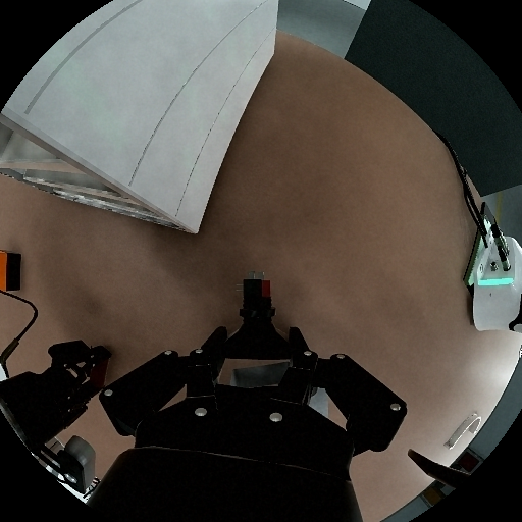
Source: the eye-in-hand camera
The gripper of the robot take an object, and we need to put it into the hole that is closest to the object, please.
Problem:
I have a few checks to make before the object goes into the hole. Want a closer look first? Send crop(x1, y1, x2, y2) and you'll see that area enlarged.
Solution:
crop(160, 260, 370, 470)
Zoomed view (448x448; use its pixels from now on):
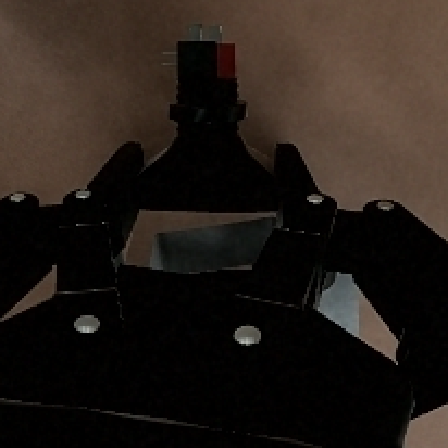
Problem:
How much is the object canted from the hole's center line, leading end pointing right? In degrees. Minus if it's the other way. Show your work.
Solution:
Leading end at (208, 196)
50 mm back along its center line: (207, 64)
If it were straight, that would be at (187, 67)
The difference has a component of 19.8 px right
At about 2.79 px/mm, that's 19.8 / 2.79 = 7.1 mm
Its back end leans asin(7.1 / 50) = 8° that way, so its leading end points left
Final answer: -8
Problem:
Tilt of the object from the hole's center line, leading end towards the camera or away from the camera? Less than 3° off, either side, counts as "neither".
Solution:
towards
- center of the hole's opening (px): (217, 245)
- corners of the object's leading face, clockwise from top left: (151, 181), (273, 182), (280, 212), (131, 209)
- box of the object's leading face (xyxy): [131, 181, 280, 212]
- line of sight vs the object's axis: 71°
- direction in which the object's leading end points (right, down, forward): [0.01, 0.99, -0.11]
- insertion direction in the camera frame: [0.15, 0.99, -0.03]
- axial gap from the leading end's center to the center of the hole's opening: 21.9 mm
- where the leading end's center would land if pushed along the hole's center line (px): (217, 245)
